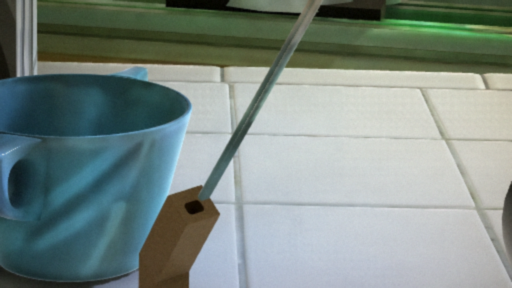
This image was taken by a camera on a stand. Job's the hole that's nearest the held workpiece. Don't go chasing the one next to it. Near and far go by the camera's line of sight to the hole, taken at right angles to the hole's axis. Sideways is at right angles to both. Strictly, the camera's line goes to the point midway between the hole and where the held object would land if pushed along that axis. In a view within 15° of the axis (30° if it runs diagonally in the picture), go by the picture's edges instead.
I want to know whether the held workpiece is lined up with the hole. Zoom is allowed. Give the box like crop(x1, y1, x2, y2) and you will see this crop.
crop(120, 140, 240, 260)
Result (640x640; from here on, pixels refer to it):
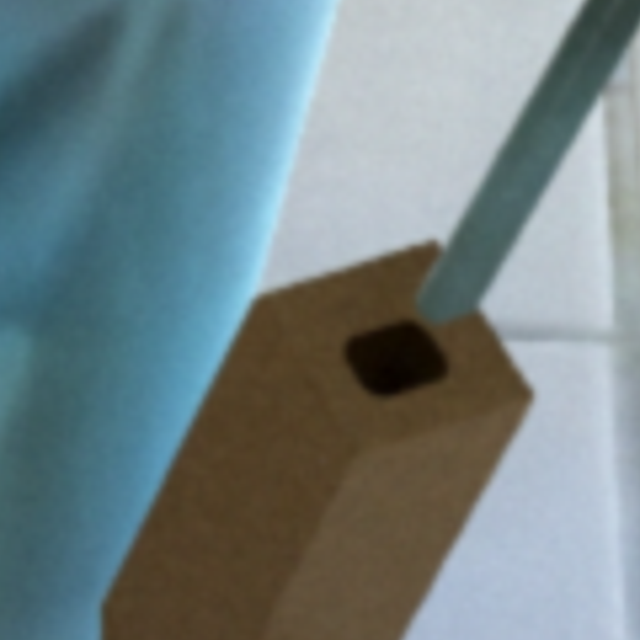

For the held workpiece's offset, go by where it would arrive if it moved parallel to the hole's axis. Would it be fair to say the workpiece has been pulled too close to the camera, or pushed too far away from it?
pulled

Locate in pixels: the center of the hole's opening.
(396, 359)

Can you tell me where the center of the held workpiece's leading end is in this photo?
(447, 302)

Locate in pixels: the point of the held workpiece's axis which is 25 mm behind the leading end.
(572, 83)

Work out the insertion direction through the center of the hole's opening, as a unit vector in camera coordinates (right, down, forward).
[-0.32, 0.59, 0.74]

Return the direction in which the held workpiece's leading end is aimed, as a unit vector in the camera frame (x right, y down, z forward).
[-0.34, 0.58, 0.74]

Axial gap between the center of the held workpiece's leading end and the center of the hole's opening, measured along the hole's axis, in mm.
9.4 mm

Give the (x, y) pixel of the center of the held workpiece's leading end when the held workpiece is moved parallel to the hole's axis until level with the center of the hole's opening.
(404, 383)

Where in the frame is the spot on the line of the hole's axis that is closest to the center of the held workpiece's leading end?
(438, 278)
